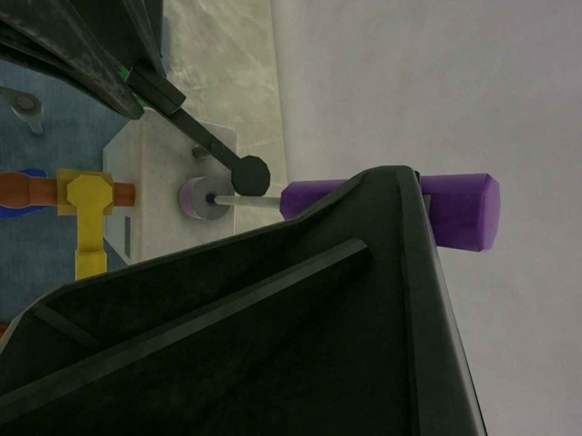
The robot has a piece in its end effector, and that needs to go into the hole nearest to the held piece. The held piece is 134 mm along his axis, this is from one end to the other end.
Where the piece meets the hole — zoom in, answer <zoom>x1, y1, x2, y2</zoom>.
<zoom>170, 150, 270, 250</zoom>
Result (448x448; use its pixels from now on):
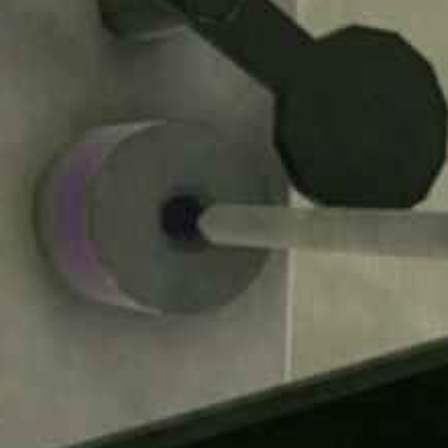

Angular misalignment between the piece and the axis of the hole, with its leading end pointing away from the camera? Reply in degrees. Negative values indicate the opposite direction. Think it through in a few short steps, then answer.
If it were straight, the piece would be seen about 25° from end-on
It's seen about 26° from end-on
Its rear end leans 26 - 25 = 1° further from the camera, so its leading end points nearer to the camera
So: -1

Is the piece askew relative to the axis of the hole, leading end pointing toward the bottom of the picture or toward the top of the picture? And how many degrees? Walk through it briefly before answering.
Leading end at [206, 223]
50 mm back along its center line: [426, 235]
If it were straight, that would be at [421, 235]
The difference has a component of 0.4 px toward the top of the picture
At about 9.77 px/mm, that's 0.4 / 9.77 = 0.0 mm
Its rear end leans asin(0.0 / 50) = 0° that way
So: 0°

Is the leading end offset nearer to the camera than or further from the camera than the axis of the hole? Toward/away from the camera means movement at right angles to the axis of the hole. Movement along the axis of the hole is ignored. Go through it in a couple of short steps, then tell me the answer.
Leading end at [206, 223], hole at [187, 219]
Gap along the axis ≈ 10.8 mm
Pushed straight in, it lands at [172, 221]
Its miss has a component of 15.1 px nearer to the camera
Scale that way ≈ 6.74 px/mm
Offset = 15.1 / 6.74 = 2.2 mm
So: nearer

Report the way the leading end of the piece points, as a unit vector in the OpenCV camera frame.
[-0.67, -0.08, 0.74]

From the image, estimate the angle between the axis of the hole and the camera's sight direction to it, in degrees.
24°
